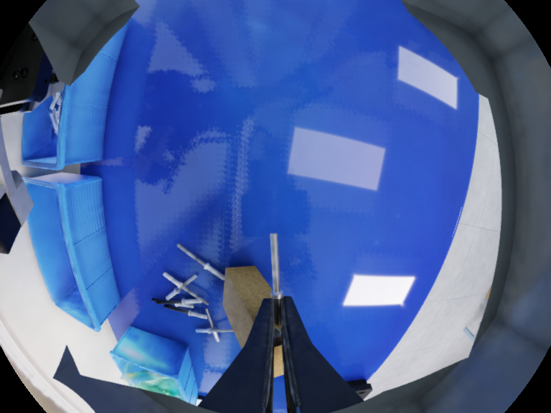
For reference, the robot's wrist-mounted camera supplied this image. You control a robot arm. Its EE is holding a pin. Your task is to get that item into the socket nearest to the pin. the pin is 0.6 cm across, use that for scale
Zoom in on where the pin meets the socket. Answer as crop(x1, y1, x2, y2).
crop(230, 250, 330, 350)
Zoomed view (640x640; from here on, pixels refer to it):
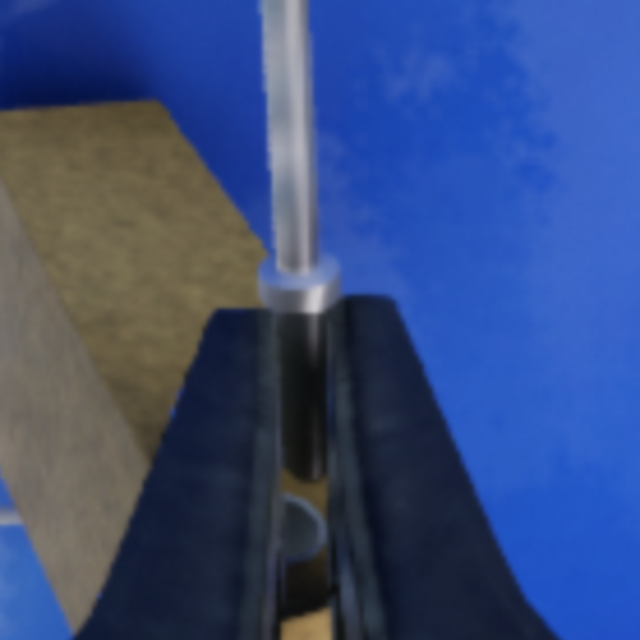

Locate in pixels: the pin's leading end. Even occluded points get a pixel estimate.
[310, 473]

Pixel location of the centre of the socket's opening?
[278, 526]

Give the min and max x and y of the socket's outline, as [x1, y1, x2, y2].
[237, 497, 319, 557]

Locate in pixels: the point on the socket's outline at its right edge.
[319, 537]

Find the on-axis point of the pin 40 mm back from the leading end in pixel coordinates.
[285, 4]

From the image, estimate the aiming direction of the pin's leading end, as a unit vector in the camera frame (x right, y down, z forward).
[0.05, 0.99, 0.12]

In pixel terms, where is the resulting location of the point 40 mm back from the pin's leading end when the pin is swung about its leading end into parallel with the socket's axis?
[427, 45]

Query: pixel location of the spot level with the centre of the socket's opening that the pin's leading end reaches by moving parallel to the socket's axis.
[287, 551]

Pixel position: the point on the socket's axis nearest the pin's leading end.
[300, 448]

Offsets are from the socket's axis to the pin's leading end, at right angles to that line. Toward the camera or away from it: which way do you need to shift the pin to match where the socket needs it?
Away

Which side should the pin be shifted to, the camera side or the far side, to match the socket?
The far side, 2.6 mm.

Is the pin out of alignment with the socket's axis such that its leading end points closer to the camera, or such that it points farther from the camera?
closer

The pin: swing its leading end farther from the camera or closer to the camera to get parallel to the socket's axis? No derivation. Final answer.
farther
